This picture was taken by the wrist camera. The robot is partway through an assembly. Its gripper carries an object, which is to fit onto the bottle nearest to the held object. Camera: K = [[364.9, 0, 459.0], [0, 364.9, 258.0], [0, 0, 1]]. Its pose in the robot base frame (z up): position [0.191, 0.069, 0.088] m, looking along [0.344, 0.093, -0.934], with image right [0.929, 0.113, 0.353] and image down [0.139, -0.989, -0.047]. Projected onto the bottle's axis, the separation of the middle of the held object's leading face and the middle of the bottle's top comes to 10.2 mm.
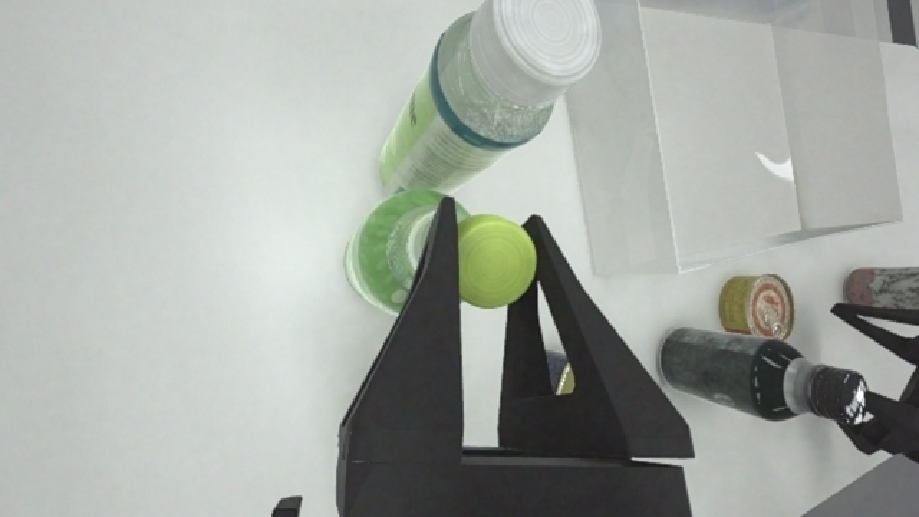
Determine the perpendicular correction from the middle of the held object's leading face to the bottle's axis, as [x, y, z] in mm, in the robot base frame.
[-7.4, 4.0, 0.0]

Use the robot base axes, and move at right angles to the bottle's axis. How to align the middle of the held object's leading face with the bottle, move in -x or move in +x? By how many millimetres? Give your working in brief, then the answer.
Move down in the image ≈ -6.0 mm, along [0.30, -0.95, 0.00]
Move away from the camera ≈ -5.8 mm, along [0.95, 0.30, 0.00]
x: -6.0 × 0.3 + -5.8 × 0.95 = -7.3 mm
So: 7.3 mm -x

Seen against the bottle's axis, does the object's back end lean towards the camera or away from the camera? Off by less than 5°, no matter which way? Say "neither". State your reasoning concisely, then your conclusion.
Leading end at (483, 257)
10 mm back along its center line: (492, 264)
If it were straight, that would be at (496, 256)
The difference has a component of 5.0 px towards the camera
At about 2.84 px/mm, that's 5.0 / 2.84 = 1.8 mm
Its back end leans asin(1.8 / 10) = 10° that way, so its leading end points away from the camera
So: towards

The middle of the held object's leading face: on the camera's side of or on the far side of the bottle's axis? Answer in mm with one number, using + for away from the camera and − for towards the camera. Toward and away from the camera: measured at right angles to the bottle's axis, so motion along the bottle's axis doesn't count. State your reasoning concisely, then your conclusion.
Leading end at (483, 257), bottle at (454, 245)
Gap along the axis ≈ 10.2 mm
Pushed straight on, it lands at (472, 259)
Its miss has a component of 14.8 px away from the camera
Scale that way ≈ 2.54 px/mm
Offset = 14.8 / 2.54 = 5.8 mm
So: 5.8

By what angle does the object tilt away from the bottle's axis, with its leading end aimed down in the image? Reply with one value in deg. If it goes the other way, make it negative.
-13

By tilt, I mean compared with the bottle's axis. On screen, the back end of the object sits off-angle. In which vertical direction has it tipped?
Down

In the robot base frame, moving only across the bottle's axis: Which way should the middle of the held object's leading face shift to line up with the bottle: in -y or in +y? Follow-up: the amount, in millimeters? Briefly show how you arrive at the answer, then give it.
Move down in the image ≈ -6.0 mm, along [0.30, -0.95, 0.00]
Move away from the camera ≈ -5.8 mm, along [0.95, 0.30, 0.00]
y: -6.0 × -0.95 + -5.8 × 0.3 = 4.0 mm
So: 4.0 mm +y

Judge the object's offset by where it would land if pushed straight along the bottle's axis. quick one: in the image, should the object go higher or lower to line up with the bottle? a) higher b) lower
a

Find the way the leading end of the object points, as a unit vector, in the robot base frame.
[0.10, 0.27, -0.96]

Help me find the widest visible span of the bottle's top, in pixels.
71

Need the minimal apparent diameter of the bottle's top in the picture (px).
66

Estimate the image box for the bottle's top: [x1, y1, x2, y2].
[420, 210, 486, 280]

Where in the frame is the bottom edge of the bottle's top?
(460, 280)

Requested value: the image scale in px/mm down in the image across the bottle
2.8

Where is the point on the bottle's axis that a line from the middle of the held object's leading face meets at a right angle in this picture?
(465, 243)
